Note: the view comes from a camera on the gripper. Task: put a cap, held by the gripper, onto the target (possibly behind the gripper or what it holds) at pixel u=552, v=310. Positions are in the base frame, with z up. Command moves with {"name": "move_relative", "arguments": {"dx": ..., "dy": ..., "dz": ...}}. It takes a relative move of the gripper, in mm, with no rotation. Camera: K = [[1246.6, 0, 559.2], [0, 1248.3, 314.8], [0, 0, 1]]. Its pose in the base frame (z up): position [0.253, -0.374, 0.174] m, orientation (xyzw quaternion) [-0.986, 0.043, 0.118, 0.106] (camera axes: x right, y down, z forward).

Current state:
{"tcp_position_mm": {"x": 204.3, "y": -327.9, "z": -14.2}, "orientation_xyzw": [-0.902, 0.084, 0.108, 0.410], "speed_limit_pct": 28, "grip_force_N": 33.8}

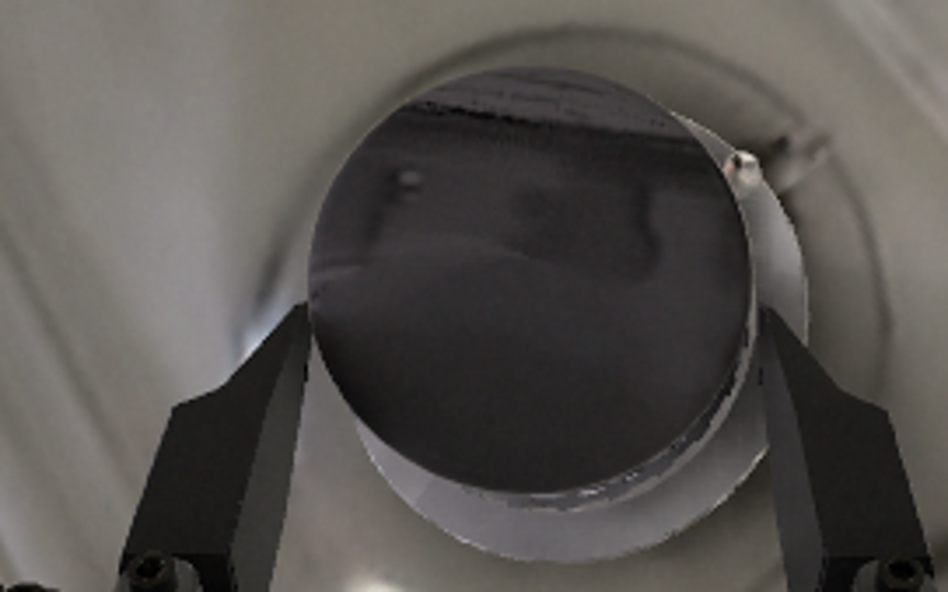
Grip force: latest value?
33.8 N

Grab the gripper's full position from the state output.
{"x": 204.3, "y": -327.9, "z": -14.2}

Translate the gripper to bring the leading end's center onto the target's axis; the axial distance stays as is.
{"name": "move_relative", "arguments": {"dx": 0.4, "dy": -3.6, "dz": 0.0}}
